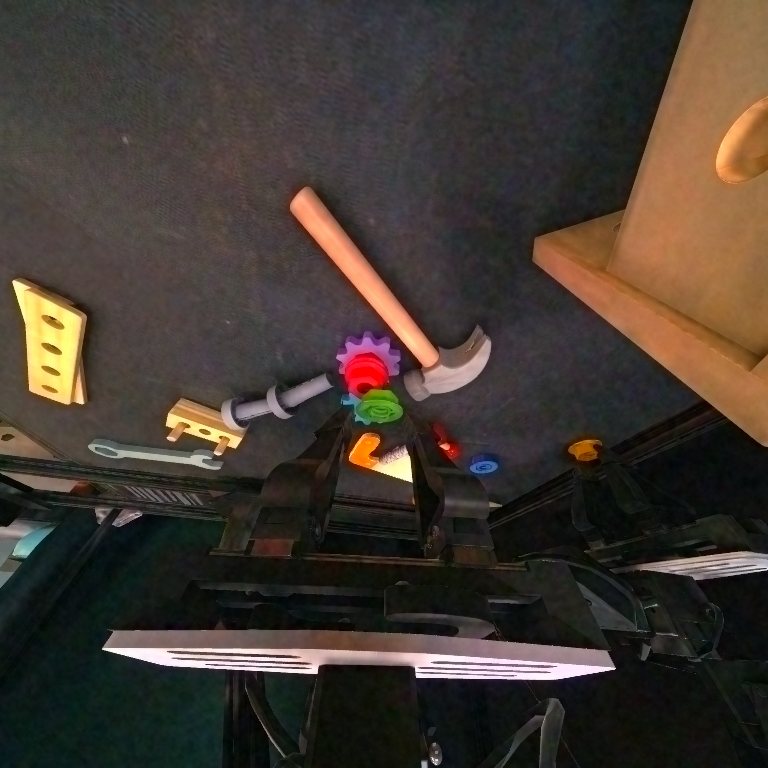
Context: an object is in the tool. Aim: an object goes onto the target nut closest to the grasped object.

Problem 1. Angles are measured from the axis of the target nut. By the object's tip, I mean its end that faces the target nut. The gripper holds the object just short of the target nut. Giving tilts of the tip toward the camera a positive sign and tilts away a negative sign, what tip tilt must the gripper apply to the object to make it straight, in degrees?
-11°
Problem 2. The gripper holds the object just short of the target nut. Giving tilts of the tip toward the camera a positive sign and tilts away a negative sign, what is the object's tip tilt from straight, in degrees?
+11°
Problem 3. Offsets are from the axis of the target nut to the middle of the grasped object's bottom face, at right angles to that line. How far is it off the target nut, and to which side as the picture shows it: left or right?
12.0 mm to the right
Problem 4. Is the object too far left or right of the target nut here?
right
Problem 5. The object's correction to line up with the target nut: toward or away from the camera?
Toward
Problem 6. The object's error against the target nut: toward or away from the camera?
Away
